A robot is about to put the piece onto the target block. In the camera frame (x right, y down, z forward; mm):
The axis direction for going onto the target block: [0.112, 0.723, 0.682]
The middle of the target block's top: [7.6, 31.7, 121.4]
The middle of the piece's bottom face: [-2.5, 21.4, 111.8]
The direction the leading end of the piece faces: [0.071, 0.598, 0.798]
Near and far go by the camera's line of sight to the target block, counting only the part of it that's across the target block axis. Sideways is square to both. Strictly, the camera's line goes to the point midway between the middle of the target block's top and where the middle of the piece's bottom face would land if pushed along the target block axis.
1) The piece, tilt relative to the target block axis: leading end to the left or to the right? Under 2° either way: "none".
none
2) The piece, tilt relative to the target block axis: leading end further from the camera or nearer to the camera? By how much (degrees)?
Further, 10.0°
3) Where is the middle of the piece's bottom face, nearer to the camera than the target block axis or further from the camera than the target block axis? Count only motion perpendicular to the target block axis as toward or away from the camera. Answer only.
Further
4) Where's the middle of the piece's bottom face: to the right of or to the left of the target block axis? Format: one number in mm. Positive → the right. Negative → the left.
-8.4
